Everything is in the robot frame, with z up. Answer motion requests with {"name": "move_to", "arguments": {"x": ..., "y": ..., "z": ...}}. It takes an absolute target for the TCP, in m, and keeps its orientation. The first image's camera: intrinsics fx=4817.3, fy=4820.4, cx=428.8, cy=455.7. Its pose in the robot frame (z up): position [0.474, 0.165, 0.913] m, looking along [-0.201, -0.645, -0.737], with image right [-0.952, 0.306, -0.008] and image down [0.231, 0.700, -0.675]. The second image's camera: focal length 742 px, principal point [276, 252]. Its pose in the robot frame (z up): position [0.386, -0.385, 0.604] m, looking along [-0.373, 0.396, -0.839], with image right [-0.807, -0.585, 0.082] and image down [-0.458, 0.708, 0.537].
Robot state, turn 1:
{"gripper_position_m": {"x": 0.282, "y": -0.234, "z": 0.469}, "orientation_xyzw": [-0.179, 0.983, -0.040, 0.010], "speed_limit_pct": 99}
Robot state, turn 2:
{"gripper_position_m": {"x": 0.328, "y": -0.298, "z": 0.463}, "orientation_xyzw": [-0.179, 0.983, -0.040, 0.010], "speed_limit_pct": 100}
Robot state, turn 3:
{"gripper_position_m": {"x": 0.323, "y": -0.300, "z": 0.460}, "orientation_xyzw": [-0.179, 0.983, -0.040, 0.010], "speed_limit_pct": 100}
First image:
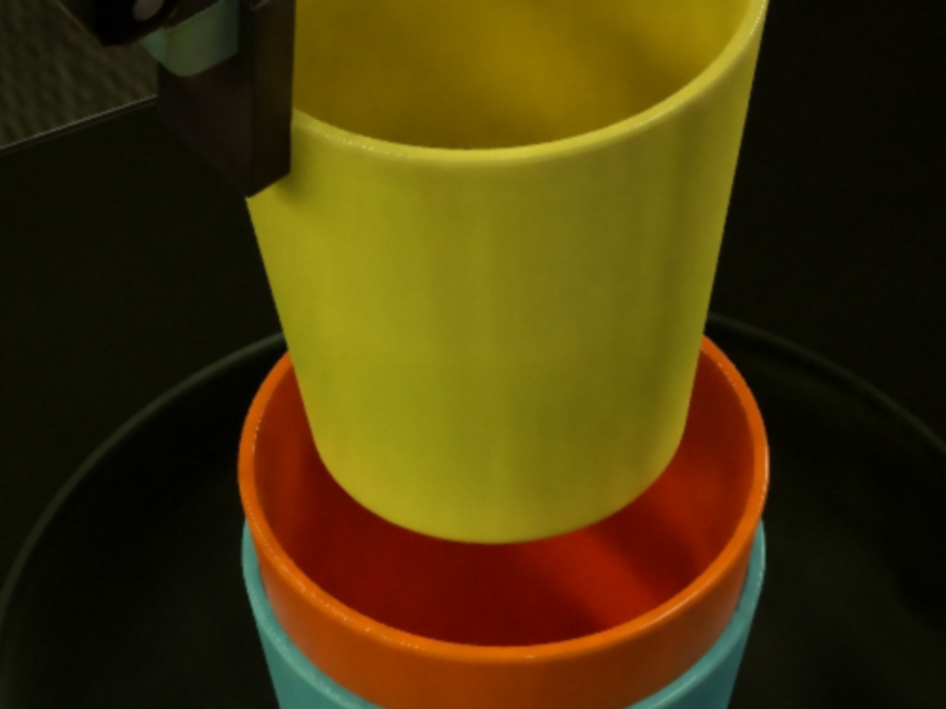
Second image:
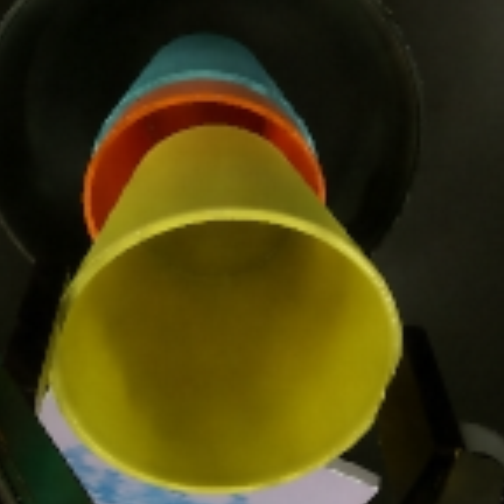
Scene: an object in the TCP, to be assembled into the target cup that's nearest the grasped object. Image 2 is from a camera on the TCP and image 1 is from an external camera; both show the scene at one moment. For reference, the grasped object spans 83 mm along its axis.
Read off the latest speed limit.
100%
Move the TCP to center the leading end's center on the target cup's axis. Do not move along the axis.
{"name": "move_to", "arguments": {"x": 0.324, "y": -0.296, "z": 0.460}}
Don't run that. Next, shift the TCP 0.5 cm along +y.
{"name": "move_to", "arguments": {"x": 0.323, "y": -0.295, "z": 0.460}}
